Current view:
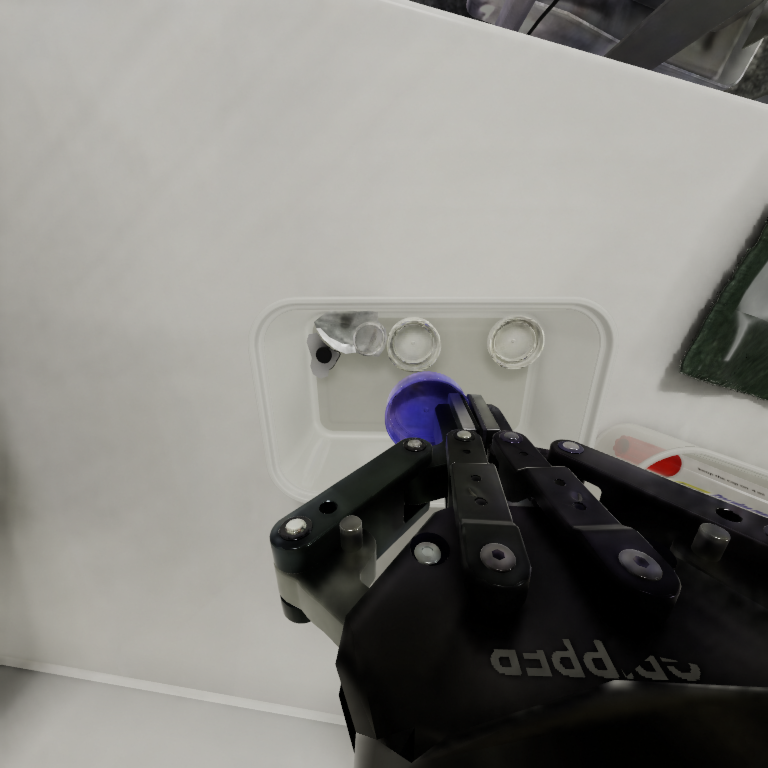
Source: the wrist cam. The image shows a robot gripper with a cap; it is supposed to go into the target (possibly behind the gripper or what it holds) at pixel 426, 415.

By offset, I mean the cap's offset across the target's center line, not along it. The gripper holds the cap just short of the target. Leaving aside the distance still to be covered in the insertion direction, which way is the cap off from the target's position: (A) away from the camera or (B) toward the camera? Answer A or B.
B
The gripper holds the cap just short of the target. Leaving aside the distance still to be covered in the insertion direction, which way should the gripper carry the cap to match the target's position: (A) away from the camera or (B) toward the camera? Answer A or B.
A
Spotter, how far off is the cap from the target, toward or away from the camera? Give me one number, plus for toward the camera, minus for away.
+5 mm
